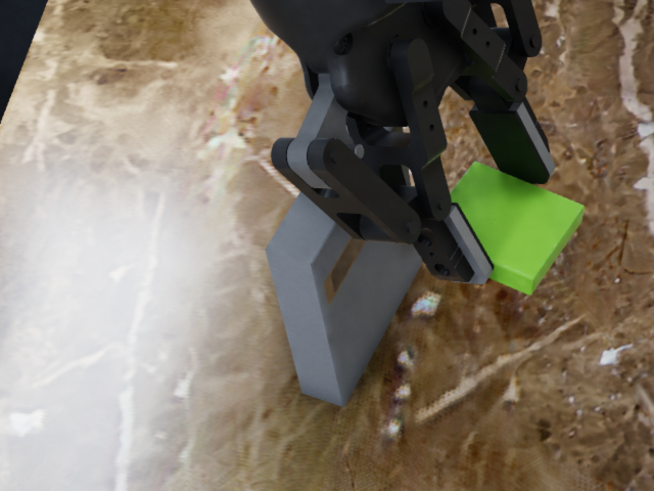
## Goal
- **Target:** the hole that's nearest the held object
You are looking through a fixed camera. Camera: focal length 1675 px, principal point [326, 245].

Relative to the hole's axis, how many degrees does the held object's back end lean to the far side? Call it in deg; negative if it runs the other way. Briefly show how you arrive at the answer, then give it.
Leading end at [446, 203]
30 mm back along its center line: [515, 232]
If it were straight, that would be at [517, 223]
The difference has a component of 0.9 px to the far side
At about 0.69 px/mm, that's 0.9 / 0.69 = 1.3 mm
Its back end leans asin(1.3 / 30) = 2° that way, so its leading end points to the near side
=> 2
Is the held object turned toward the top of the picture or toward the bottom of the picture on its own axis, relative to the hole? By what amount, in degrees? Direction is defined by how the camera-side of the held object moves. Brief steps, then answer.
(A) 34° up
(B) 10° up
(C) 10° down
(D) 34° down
Across its leading end, its midline runs from [417, 239] to [473, 168]
Matched to the hole, that would run from [417, 247] to [474, 160]
So it's rolled about 10° toward the top of the picture
=> B
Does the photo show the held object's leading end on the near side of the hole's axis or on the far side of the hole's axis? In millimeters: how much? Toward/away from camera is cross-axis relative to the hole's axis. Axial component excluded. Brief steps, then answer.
Leading end at [446, 203], hole at [360, 235]
Gap along the axis ≈ 24.9 mm
Pushed straight in, it lands at [388, 186]
Its miss has a component of 13.5 px to the far side
Scale that way ≈ 0.87 px/mm
Offset = 13.5 / 0.87 = 15.5 mm
=> 15.5 mm to the far side
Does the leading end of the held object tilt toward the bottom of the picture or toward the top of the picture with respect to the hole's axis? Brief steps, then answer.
Leading end at [446, 203]
30 mm back along its center line: [515, 232]
If it were straight, that would be at [517, 223]
The difference has a component of 9.3 px toward the bottom of the picture
At about 2.59 px/mm, that's 9.3 / 2.59 = 3.6 mm
Its back end leans asin(3.6 / 30) = 7° that way, so its leading end points toward the top of the picture
=> Up
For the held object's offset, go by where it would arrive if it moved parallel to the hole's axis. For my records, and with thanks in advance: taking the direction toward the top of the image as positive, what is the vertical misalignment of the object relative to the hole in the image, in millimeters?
+21.4 mm
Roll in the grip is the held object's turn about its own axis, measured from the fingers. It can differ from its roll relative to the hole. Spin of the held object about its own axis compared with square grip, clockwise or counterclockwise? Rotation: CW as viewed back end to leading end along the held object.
Clockwise
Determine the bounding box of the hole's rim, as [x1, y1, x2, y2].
[330, 178, 389, 293]
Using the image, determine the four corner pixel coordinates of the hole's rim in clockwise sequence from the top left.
[386, 178], [389, 197], [334, 293], [330, 274]
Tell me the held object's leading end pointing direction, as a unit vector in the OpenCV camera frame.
[-0.87, -0.39, 0.32]
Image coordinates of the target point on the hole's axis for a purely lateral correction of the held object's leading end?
[418, 252]
